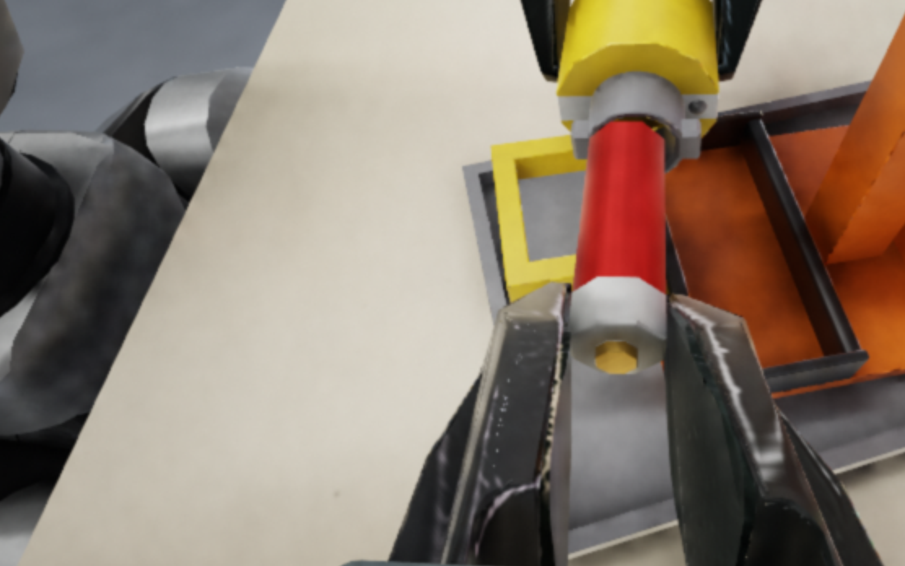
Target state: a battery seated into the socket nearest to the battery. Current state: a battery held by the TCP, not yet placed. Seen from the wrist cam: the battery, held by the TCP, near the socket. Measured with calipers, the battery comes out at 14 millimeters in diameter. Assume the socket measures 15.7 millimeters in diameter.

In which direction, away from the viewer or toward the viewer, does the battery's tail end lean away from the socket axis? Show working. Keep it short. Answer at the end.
Leading end at (627, 147)
30 mm back along its center line: (620, 273)
If it were straight, that would be at (619, 281)
The difference has a component of 8.2 px toward the viewer
At about 3.35 px/mm, that's 8.2 / 3.35 = 2.4 mm
Its tail end leans asin(2.4 / 30) = 5° that way, so its leading end points away from the viewer
=> Toward

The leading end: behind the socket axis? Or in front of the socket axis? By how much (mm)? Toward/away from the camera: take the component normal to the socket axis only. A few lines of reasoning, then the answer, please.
Leading end at (627, 147), socket at (635, 148)
Gap along the axis ≈ 4.6 mm
Pushed straight in, it lands at (627, 130)
Its miss has a component of 17.8 px toward the viewer
Scale that way ≈ 3.53 px/mm
Offset = 17.8 / 3.53 = 5.0 mm
=> 5.0 mm in front

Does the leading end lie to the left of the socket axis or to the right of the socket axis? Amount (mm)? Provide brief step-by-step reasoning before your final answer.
Leading end at (627, 147), socket at (635, 148)
Gap along the axis ≈ 4.6 mm
Pushed straight in, it lands at (627, 130)
Its miss has a component of 8.6 px to the left
Scale that way ≈ 5.04 px/mm
Offset = 8.6 / 5.04 = 1.7 mm
=> 1.7 mm left
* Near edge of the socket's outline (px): (637, 117)
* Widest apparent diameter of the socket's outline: 82 px
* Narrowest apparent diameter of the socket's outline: 57 px
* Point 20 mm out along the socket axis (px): (632, 228)
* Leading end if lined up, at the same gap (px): (634, 165)
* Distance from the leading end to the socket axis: 5.3 mm
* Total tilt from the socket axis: 5°
